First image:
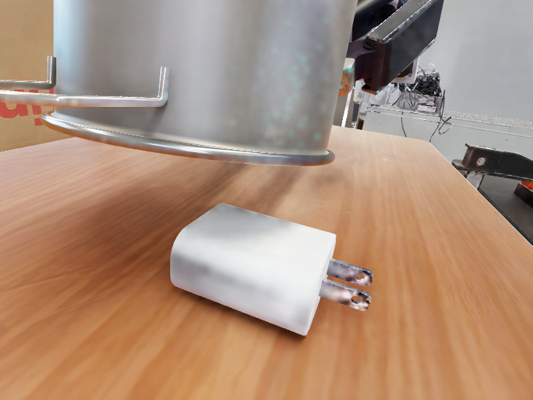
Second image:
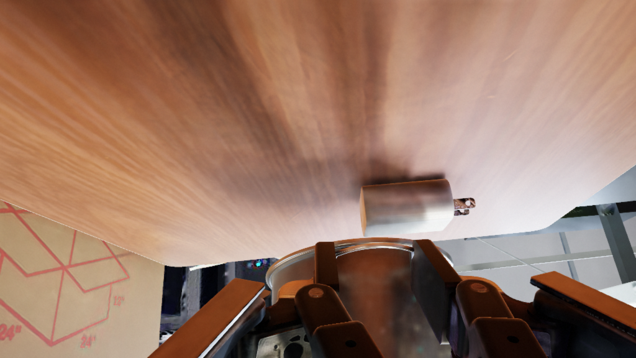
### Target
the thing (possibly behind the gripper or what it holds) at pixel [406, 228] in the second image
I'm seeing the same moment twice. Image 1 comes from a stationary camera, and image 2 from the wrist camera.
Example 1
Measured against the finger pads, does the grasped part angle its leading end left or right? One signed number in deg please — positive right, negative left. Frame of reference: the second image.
-1
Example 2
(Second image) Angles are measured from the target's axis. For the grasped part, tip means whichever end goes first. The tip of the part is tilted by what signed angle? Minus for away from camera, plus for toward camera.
-9°
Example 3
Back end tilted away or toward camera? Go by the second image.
toward
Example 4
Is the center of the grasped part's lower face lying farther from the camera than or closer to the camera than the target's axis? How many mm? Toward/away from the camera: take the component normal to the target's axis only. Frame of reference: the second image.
14 mm closer
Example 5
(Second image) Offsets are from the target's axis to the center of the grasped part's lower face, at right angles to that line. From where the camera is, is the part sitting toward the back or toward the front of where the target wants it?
front
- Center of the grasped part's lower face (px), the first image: (203, 139)
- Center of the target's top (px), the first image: (261, 231)
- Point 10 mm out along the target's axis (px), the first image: (265, 204)
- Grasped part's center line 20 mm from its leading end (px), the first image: (209, 82)
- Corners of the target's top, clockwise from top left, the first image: (176, 230), (221, 199), (338, 232), (320, 277)
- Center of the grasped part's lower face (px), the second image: (358, 273)
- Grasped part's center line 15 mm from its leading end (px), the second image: (361, 302)
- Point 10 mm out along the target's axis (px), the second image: (408, 246)
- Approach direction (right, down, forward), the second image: [-0.07, -0.92, 0.38]
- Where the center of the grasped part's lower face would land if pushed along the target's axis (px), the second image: (353, 228)
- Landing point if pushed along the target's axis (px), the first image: (201, 199)
